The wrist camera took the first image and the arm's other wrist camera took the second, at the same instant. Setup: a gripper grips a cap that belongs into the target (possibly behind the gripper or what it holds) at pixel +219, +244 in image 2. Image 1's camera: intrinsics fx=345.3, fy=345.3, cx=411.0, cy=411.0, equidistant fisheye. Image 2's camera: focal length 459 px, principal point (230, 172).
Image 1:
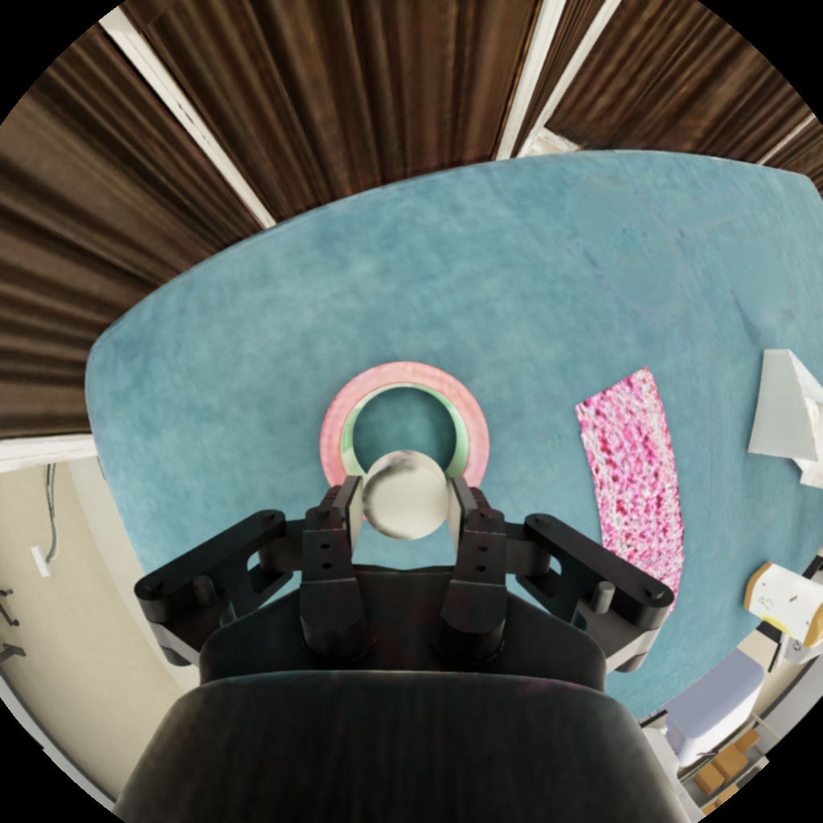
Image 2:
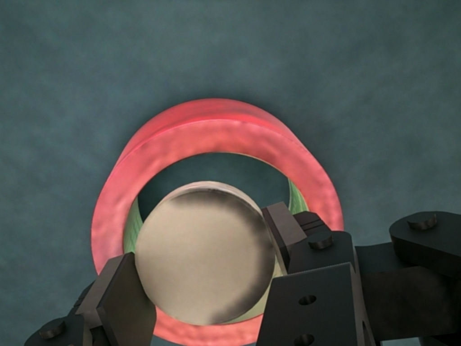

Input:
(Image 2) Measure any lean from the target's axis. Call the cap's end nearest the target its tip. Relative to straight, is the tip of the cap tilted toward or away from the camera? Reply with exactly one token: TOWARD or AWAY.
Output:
AWAY
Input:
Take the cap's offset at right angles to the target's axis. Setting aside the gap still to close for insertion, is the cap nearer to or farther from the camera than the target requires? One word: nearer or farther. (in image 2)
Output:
nearer
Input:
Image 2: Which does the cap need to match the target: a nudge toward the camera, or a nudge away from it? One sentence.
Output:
It needs a nudge away from the camera.
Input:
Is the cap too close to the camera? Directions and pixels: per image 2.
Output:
Yes.
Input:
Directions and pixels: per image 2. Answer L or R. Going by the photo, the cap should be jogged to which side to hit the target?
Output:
R
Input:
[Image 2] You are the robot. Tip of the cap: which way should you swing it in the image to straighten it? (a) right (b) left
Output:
b
